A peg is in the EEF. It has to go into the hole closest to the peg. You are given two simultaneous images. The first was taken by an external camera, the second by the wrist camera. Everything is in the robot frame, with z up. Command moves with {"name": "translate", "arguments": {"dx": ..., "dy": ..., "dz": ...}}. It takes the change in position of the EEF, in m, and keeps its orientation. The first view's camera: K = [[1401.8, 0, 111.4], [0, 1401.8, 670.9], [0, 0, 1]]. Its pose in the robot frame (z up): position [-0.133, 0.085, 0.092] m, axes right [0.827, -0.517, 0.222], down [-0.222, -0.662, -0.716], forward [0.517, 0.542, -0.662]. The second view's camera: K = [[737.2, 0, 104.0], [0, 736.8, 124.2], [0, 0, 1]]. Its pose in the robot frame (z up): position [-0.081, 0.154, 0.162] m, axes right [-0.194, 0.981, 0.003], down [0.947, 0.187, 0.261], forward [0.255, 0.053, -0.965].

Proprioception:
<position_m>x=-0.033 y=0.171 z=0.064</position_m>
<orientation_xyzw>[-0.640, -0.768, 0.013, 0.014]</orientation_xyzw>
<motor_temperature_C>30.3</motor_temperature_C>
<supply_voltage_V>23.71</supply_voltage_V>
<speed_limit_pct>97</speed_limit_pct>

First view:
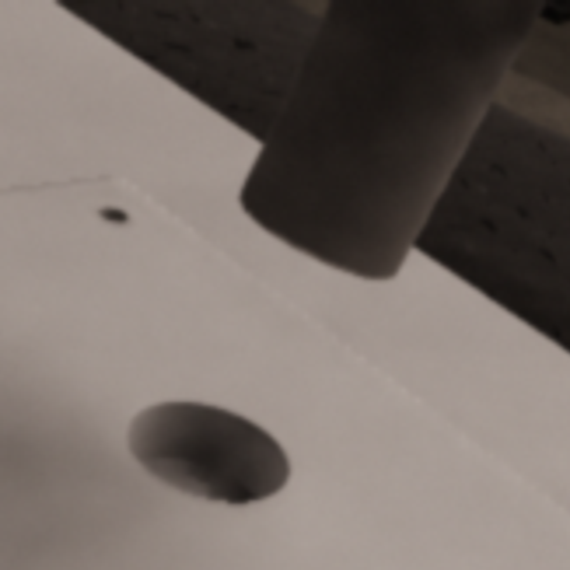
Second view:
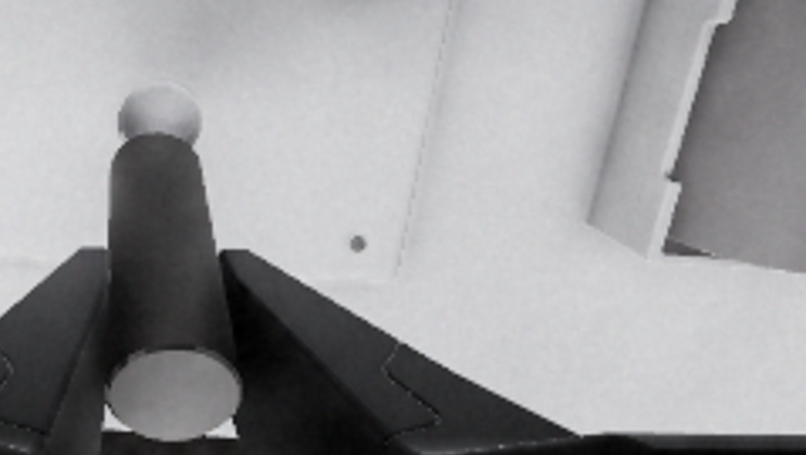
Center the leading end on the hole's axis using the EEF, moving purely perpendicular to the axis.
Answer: {"name": "translate", "arguments": {"dx": -0.003, "dy": 0.002, "dz": 0.000}}

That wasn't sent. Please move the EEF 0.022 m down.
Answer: {"name": "translate", "arguments": {"dx": 0.000, "dy": 0.000, "dz": -0.022}}
